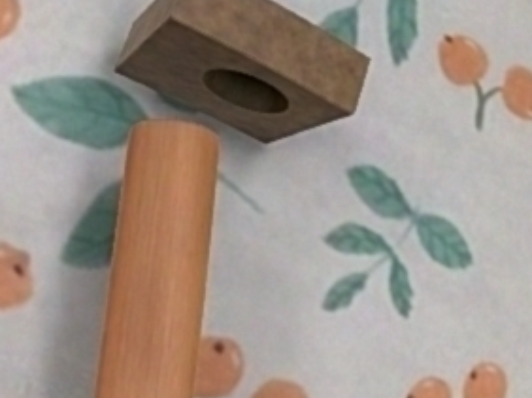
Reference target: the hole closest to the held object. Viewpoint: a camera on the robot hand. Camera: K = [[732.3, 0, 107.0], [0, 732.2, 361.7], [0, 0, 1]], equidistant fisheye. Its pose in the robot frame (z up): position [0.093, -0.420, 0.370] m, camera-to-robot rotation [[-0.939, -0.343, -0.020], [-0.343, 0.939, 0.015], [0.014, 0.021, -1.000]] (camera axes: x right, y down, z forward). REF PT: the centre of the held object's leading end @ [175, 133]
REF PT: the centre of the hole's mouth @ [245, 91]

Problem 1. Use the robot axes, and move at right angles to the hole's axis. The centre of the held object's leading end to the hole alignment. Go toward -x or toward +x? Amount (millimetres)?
15 mm -x
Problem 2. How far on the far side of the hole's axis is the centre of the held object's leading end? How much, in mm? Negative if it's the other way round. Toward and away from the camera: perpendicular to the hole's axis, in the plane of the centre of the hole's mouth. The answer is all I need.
-1
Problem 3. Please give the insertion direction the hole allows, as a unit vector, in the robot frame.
[0.00, -1.00, 0.00]
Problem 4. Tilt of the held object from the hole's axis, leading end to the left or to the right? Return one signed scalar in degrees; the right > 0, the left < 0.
-13
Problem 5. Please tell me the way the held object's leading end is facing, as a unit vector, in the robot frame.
[0.22, -0.97, -0.04]
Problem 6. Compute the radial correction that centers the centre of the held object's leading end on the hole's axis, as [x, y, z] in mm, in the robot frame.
[-15.3, 0.0, -0.9]
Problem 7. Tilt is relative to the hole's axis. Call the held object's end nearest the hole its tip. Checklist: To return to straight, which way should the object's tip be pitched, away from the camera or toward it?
The tip should be pitched 2° toward the camera.
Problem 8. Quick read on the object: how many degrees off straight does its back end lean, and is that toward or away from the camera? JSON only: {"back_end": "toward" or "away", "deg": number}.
{"back_end": "toward", "deg": 2}
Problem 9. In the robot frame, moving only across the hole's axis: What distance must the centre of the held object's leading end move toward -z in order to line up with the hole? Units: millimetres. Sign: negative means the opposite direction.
1
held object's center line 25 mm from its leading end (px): [165, 216]
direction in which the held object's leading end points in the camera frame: [0.12, -0.99, 0.02]
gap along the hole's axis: 21 mm
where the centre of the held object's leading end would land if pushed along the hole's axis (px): [197, 72]
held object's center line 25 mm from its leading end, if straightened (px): [146, 211]
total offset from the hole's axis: 15 mm
